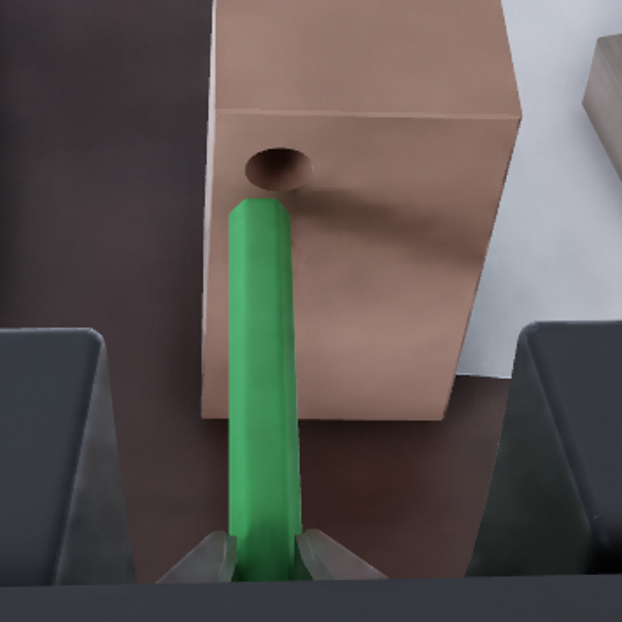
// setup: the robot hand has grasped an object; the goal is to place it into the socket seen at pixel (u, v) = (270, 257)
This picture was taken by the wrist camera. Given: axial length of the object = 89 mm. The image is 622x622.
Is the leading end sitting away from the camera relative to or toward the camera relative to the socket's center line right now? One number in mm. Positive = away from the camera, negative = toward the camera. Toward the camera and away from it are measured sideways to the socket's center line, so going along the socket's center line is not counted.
-15.0
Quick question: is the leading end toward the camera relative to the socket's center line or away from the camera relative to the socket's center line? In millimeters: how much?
Toward, 15.0 mm
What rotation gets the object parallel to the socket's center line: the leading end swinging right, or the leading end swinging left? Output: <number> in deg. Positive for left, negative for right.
0
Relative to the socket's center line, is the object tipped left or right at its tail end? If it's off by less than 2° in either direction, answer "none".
none
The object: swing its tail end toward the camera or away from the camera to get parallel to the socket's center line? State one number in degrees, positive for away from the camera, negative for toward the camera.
-1
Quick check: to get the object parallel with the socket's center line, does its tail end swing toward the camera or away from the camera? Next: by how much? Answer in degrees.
Toward, 1°
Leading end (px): (259, 212)
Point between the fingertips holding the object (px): (261, 567)
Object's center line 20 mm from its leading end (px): (262, 354)
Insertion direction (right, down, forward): [-0.02, -0.67, 0.74]
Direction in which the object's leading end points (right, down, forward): [-0.02, -0.69, 0.72]
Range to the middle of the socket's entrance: 20.6 cm
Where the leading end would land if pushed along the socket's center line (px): (259, 189)
